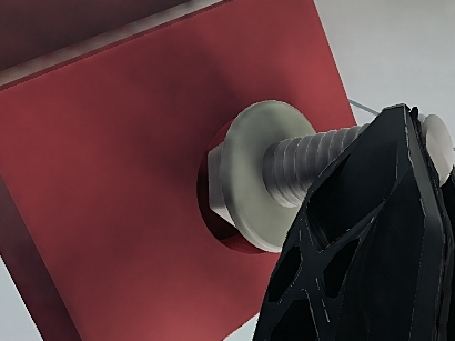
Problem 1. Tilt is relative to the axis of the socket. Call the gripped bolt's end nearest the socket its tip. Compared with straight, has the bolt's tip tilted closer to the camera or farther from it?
Closer to the camera.

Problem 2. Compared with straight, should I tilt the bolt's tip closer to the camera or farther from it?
Farther from the camera.

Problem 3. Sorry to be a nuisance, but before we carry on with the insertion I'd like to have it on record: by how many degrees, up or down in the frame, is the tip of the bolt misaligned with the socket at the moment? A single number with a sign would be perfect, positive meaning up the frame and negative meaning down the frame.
-13°

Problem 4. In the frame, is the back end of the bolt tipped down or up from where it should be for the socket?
up

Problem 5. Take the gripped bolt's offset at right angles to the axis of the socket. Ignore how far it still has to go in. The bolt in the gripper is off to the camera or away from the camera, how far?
To the camera, 10 mm.
